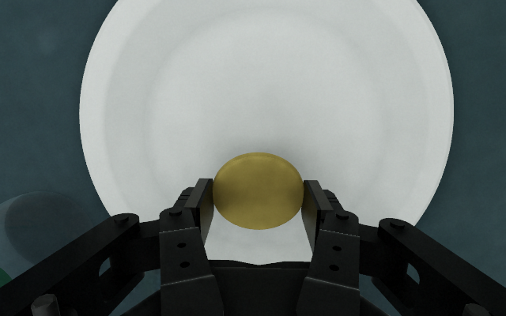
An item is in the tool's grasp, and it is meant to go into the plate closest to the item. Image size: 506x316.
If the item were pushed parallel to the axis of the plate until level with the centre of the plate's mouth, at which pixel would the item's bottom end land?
(258, 185)
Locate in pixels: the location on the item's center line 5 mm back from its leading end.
(258, 195)
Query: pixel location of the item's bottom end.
(258, 190)
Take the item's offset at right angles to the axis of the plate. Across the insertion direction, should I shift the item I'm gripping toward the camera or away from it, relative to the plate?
I should shift it toward the camera.
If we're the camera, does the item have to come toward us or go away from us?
toward us
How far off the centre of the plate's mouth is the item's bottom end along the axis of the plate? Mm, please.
Hard to tell when looking along the axis: roughly 0 to 15 mm. A side view would settle it.
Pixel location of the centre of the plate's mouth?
(265, 146)
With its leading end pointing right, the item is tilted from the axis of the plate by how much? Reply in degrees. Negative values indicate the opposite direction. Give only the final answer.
2
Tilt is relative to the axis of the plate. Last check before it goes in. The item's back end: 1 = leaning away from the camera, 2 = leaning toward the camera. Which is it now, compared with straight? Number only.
1
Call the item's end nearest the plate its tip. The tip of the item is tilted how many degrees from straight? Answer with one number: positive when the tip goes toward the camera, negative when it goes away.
+15°
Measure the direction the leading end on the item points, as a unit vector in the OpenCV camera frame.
[0.02, -0.52, 0.85]
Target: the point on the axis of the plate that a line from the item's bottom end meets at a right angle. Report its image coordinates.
(266, 150)
